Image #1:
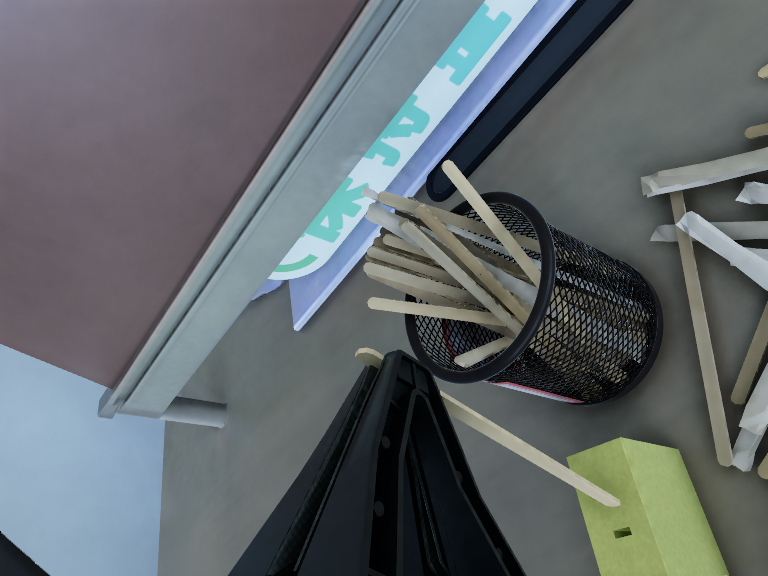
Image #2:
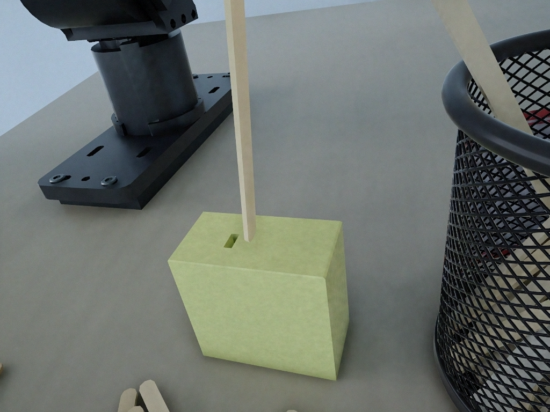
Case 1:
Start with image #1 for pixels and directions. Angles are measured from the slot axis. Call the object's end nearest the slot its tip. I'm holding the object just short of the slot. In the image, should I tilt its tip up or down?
Up
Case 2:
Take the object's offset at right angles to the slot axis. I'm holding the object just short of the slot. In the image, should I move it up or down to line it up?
down
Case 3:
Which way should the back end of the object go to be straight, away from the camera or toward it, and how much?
Away from the camera, 5.4 degrees.
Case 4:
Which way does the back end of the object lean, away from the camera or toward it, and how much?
Toward the camera, 5.4 degrees.
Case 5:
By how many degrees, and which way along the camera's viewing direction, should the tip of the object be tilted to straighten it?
5.4° toward the camera
